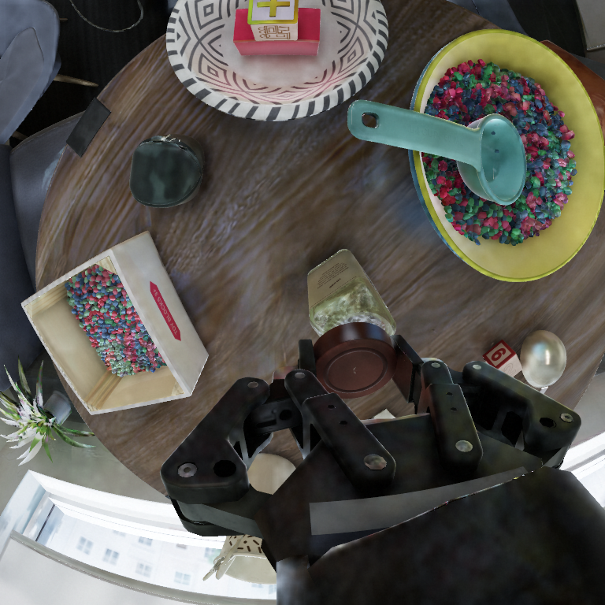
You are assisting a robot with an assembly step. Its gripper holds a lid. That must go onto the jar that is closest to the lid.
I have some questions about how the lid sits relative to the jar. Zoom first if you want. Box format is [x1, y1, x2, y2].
[270, 270, 430, 430]
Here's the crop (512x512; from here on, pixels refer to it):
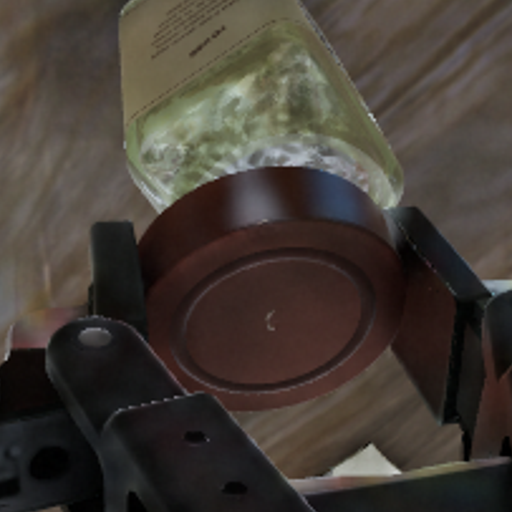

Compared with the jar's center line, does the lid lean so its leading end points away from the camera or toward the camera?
toward

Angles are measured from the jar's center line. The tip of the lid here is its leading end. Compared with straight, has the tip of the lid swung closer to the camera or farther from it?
closer

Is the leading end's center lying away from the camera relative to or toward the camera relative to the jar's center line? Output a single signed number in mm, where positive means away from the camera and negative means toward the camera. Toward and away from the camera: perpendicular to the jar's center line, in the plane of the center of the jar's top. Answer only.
1.4

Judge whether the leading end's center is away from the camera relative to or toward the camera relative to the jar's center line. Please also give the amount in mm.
1.4 mm away
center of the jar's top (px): (289, 234)
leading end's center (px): (260, 271)
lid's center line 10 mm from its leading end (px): (271, 315)
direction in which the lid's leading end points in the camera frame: [-0.05, -0.57, 0.82]
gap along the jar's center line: 6.3 mm
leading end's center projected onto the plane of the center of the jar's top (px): (255, 251)
